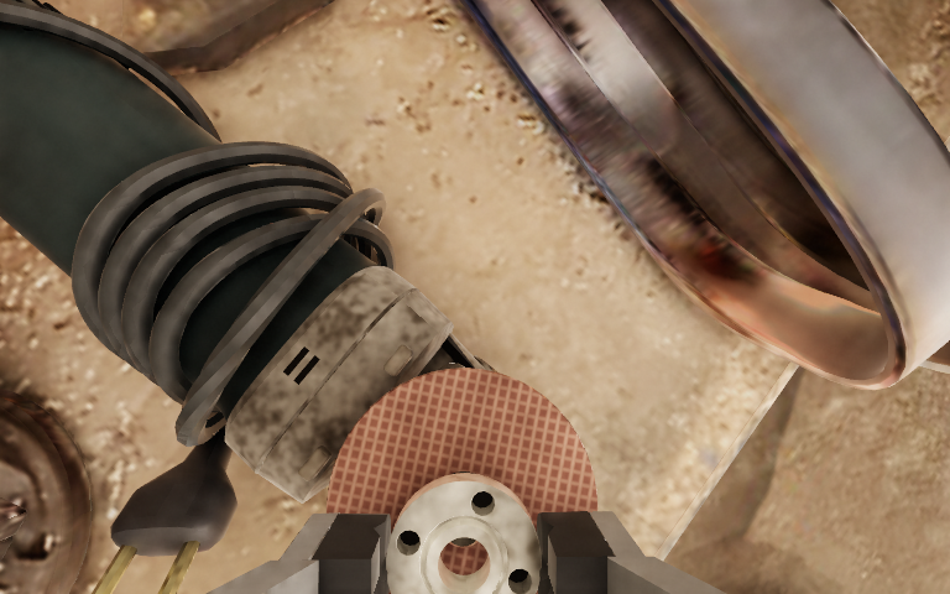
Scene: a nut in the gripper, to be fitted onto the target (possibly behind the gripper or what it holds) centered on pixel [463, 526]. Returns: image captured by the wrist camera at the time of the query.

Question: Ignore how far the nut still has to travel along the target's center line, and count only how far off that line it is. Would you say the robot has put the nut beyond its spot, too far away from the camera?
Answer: Yes
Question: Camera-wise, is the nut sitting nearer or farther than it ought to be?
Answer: farther
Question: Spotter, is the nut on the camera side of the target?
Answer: No
